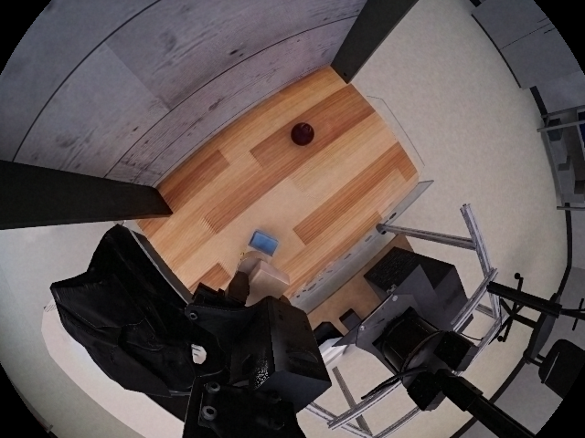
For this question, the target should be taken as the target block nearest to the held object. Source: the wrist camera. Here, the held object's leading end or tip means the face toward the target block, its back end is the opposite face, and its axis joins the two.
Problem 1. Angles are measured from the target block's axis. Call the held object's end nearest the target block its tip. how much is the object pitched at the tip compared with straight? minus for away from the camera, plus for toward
+18°
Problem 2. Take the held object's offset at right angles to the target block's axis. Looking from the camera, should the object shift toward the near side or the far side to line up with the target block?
Near side
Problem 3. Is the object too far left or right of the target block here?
right
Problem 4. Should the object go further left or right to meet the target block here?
left
